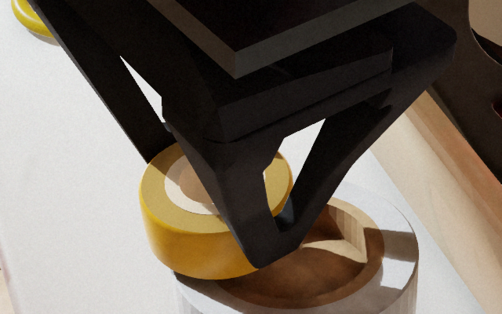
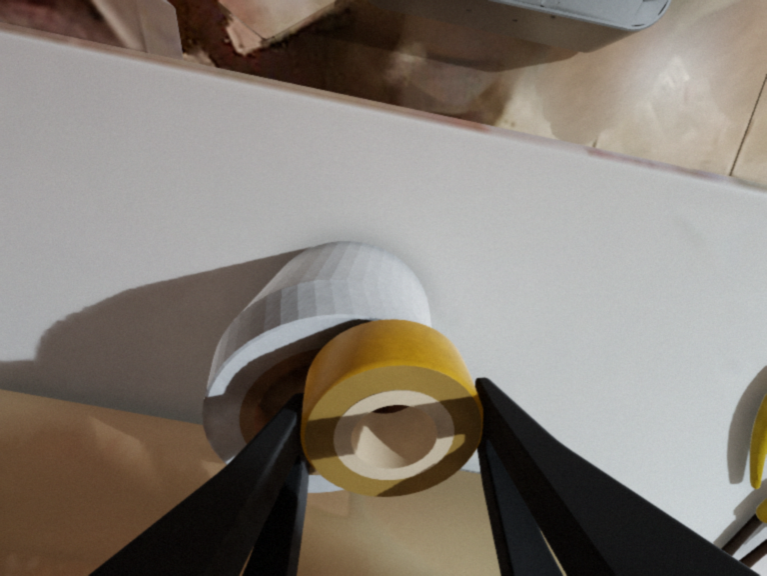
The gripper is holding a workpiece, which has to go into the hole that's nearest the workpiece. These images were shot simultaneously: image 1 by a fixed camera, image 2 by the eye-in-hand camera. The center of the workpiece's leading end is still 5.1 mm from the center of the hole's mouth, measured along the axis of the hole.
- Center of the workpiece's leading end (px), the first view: (220, 226)
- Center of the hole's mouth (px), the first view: (293, 246)
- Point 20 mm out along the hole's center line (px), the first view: (290, 189)
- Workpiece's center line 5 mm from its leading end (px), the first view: (219, 213)
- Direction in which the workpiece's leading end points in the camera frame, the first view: [0.07, 0.75, 0.66]
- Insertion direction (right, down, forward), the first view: [0.06, 0.83, 0.56]
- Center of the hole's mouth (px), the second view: (333, 417)
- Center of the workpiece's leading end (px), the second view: (387, 385)
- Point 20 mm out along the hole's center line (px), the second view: (339, 477)
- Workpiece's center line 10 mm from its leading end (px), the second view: (390, 411)
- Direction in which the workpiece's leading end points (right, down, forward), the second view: [-0.09, -0.45, 0.89]
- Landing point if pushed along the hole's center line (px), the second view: (383, 372)
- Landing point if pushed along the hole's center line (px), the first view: (222, 239)
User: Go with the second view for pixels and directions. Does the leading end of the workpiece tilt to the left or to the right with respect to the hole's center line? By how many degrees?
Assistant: 5° right
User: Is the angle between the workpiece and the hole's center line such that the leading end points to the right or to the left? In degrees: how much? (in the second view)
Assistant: 5° right
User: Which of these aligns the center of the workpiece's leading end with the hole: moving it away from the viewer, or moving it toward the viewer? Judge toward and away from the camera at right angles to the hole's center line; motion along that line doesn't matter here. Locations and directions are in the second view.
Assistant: Away
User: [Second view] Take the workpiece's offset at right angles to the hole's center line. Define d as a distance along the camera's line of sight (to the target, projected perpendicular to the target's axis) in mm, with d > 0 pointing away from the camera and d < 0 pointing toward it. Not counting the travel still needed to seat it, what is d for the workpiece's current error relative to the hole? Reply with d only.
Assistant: -13.2
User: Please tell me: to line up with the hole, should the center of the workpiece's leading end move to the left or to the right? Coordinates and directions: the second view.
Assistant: Left
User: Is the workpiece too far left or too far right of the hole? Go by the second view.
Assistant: right
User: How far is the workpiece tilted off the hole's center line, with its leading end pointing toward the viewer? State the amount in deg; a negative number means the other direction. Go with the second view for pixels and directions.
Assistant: -5
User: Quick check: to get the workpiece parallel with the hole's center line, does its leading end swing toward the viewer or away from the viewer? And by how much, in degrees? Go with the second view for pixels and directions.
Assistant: 5° toward
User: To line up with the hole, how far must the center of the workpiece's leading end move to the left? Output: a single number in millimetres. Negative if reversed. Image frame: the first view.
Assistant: -20.3
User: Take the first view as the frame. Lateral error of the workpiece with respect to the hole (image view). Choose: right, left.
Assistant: Left
